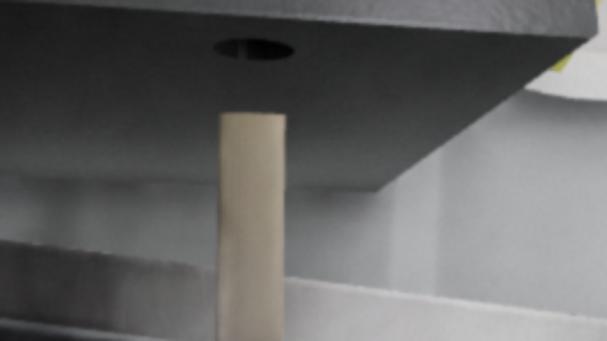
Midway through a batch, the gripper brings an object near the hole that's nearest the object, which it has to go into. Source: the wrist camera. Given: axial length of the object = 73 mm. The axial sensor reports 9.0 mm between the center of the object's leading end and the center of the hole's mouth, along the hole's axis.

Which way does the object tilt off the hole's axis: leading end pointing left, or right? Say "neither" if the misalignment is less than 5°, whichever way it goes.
neither
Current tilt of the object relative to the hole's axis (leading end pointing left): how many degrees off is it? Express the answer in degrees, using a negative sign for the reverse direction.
0
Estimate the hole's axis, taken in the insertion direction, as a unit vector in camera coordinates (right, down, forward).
[0.03, -0.97, 0.26]
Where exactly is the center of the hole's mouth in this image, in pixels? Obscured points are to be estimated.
(253, 49)
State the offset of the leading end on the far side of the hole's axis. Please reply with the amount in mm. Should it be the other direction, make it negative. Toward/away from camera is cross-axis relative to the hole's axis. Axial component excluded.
-1.1
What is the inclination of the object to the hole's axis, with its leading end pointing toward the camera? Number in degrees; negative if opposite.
14
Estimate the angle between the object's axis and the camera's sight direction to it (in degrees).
86
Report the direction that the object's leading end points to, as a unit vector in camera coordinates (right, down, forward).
[0.01, -1.00, 0.02]
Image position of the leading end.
(251, 114)
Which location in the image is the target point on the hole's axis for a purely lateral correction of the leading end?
(253, 117)
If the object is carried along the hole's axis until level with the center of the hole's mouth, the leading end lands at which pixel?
(252, 46)
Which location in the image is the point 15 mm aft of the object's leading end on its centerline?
(250, 236)
